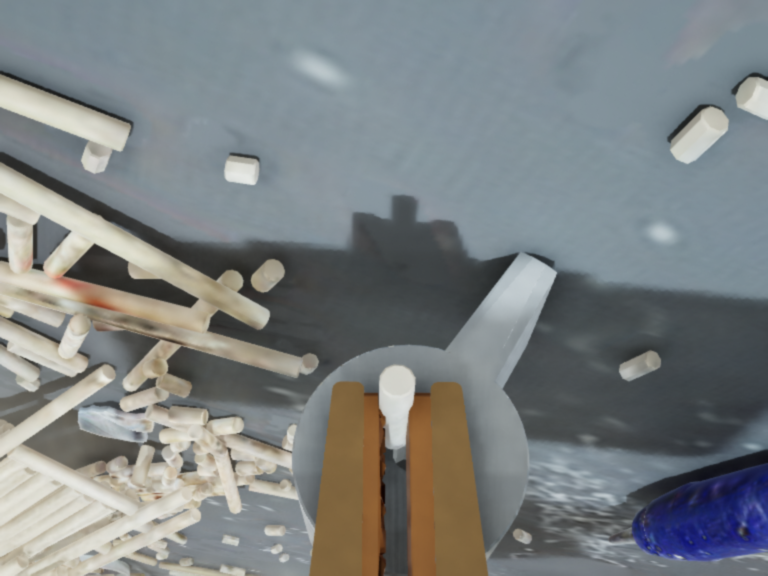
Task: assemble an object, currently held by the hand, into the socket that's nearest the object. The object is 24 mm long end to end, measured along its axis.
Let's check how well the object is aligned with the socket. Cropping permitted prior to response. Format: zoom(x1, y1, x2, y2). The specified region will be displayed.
zoom(320, 370, 460, 510)
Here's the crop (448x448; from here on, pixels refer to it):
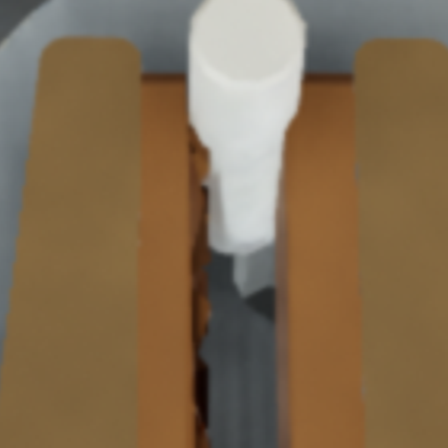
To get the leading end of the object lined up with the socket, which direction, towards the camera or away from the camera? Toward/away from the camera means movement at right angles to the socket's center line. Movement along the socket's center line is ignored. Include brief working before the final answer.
Leading end at (236, 208), socket at (291, 267)
Gap along the axis ≈ 11.2 mm
Pushed straight in, it lands at (229, 273)
Its miss has a component of 14.4 px towards the camera
Scale that way ≈ 19.11 px/mm
Offset = 14.4 / 19.11 = 0.8 mm
=> away
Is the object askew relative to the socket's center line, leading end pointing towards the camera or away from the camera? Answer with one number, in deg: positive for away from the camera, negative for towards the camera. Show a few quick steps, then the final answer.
If it were straight, the object would be seen about 17° from end-on
It's seen about 17° from end-on
Its back end leans 17 - 17 = 0°
=> 0
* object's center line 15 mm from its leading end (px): (243, 103)
